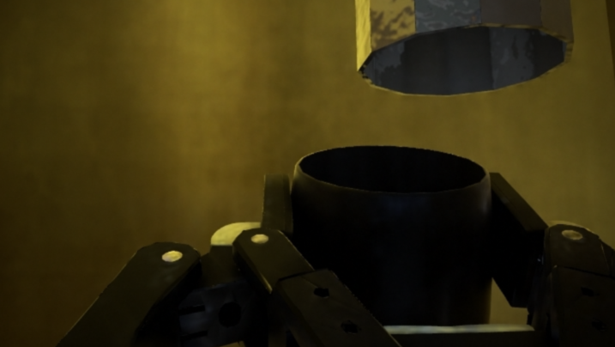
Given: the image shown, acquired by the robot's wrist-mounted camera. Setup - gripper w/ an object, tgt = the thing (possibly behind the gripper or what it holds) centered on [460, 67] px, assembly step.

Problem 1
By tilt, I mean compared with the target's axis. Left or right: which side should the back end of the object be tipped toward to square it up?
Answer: Right
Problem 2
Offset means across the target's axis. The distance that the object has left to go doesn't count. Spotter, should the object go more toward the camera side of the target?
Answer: Yes
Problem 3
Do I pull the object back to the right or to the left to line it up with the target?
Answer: right
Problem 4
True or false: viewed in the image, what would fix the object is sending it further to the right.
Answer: True
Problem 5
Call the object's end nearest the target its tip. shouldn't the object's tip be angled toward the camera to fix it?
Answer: no
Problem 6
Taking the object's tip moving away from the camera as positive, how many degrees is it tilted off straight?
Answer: -25.2°
